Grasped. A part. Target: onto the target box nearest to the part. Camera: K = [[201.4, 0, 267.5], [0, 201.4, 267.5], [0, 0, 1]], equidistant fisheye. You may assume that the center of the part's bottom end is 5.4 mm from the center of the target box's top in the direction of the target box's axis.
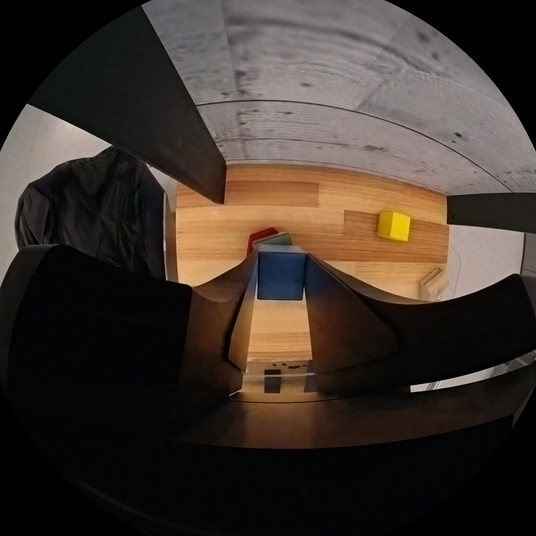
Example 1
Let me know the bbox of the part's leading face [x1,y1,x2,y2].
[257, 244, 299, 285]
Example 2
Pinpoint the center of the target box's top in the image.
[275, 256]
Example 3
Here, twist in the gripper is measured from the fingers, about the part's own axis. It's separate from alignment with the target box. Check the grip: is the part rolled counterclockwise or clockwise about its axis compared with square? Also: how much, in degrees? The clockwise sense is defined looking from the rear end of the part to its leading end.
counterclockwise, 1°
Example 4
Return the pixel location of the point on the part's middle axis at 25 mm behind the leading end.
[281, 276]
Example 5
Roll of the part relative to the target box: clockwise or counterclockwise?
clockwise
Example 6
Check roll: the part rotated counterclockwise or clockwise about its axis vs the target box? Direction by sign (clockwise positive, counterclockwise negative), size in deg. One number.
19
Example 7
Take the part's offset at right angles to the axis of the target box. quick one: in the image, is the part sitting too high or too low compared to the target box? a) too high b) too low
b
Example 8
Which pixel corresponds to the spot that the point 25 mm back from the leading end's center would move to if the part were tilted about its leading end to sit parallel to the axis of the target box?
[281, 273]
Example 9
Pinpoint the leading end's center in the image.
[278, 265]
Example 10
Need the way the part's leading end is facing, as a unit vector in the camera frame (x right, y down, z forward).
[-0.02, -0.27, 0.96]
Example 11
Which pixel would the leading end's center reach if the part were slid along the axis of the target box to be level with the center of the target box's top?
[277, 264]
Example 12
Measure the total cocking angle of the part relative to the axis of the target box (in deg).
4°
